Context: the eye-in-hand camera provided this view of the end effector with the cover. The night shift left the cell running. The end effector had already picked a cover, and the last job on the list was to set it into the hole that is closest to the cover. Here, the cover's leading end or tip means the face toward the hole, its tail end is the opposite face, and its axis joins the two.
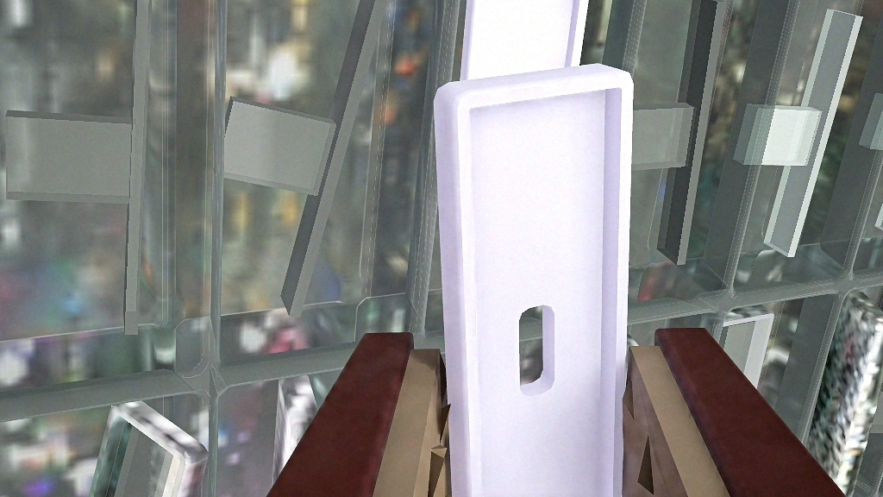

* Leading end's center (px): [525, 341]
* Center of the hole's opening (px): [331, 168]
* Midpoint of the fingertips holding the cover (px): [535, 489]
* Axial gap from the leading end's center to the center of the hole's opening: 37 mm
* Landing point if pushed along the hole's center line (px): [326, 169]

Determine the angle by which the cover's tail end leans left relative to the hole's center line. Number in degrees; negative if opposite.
4

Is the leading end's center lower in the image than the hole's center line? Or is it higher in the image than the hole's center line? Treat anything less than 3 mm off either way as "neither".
neither

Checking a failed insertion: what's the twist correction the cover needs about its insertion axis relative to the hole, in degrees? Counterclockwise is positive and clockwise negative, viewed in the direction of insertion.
-7°

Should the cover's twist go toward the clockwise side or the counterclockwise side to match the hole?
clockwise

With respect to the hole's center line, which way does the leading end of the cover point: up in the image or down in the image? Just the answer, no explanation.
Down

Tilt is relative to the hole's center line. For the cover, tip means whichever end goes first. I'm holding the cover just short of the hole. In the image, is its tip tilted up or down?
Down

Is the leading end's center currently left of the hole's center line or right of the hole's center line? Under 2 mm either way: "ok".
ok

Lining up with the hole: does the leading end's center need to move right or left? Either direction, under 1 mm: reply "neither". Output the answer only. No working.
neither
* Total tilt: 6 deg
